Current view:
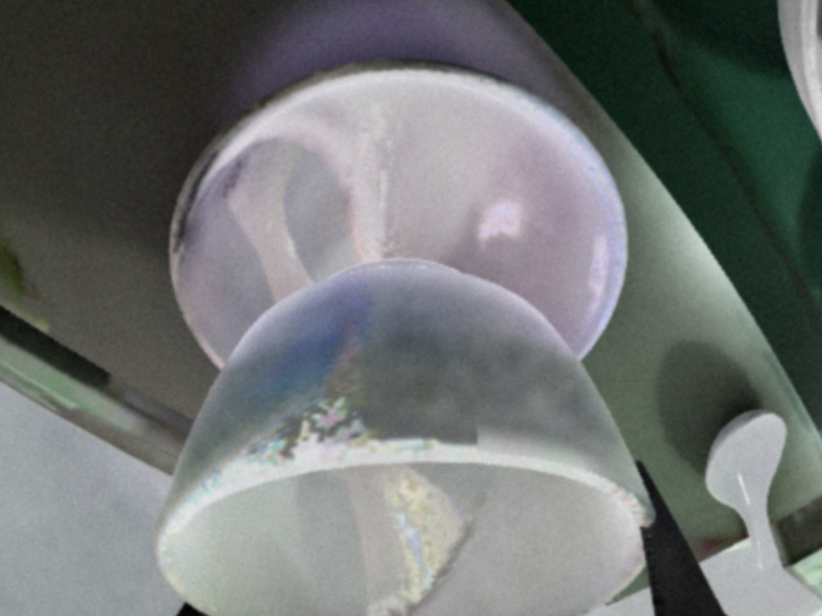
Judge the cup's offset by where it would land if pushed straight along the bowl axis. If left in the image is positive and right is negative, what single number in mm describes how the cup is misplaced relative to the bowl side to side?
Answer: +1.0 mm
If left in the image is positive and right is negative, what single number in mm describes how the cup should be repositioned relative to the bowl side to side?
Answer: -1.0 mm
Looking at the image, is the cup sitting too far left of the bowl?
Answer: Yes
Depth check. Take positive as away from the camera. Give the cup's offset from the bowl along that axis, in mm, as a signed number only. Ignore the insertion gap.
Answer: +9.3
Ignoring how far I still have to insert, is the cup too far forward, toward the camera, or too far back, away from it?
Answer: It's too far back.
